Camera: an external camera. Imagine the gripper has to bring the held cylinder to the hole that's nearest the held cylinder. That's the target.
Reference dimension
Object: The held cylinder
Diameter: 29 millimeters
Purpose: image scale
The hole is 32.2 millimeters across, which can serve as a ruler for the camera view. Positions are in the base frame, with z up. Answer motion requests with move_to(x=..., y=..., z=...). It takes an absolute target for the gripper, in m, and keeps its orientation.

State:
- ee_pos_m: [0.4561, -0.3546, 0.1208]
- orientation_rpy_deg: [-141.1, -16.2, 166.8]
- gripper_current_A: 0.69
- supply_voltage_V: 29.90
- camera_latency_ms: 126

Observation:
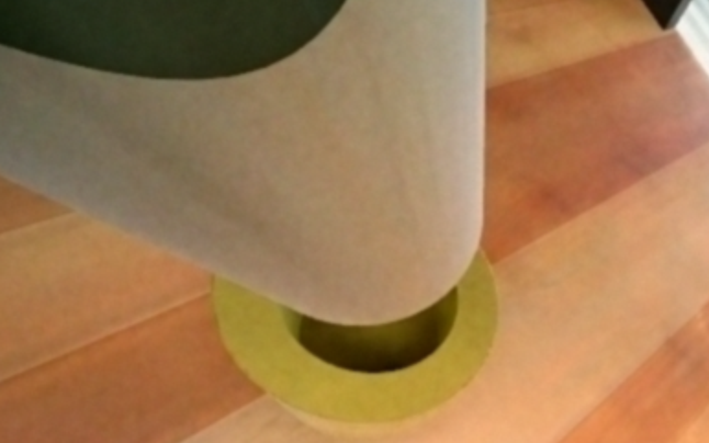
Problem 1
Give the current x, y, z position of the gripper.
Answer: [0.4561, -0.3546, 0.1208]

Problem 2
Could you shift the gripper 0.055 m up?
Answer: move_to(x=0.4561, y=-0.3546, z=0.1758)
